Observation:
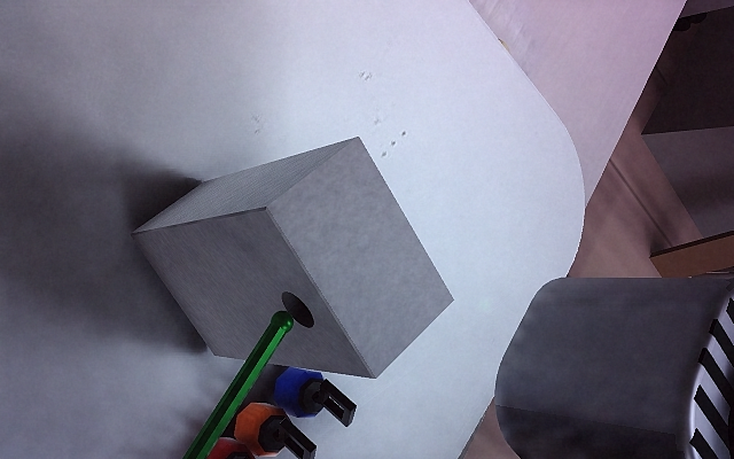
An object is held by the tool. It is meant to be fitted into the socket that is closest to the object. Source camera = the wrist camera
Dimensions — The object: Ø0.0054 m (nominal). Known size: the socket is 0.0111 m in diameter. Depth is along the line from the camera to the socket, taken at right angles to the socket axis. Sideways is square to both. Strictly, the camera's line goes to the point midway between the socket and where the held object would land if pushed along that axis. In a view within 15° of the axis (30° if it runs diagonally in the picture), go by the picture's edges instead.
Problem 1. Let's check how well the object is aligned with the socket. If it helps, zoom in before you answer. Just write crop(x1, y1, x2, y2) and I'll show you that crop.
crop(120, 200, 350, 430)
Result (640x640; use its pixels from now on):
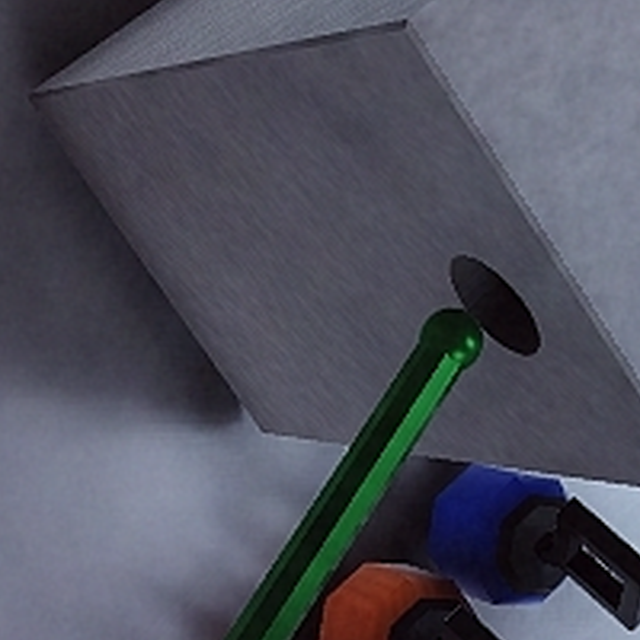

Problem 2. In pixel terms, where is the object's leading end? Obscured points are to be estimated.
(468, 313)

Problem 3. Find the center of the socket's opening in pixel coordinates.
(494, 305)

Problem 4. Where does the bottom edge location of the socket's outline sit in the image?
(535, 353)

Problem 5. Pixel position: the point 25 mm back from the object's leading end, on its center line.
(299, 574)

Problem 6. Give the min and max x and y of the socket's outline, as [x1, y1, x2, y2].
[449, 255, 540, 355]

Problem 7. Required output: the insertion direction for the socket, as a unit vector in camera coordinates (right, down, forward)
[0.66, -0.56, 0.50]

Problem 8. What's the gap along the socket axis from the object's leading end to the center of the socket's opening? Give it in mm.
6.2 mm

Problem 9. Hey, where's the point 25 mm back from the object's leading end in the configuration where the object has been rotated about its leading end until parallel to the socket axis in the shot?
(239, 511)

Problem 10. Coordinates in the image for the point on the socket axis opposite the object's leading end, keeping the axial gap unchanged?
(443, 349)

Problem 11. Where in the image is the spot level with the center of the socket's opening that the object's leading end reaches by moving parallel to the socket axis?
(520, 268)

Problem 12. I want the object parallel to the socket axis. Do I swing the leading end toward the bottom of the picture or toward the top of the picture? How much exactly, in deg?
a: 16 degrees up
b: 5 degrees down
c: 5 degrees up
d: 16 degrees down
d

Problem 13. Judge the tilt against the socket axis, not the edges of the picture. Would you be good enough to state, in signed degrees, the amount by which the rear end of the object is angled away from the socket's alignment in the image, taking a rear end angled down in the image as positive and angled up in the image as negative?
+16°

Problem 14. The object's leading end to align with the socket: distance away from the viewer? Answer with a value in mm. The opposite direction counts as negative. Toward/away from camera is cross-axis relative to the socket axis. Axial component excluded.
9.6

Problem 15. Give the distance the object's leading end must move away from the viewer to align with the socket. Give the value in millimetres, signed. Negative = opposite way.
9.6
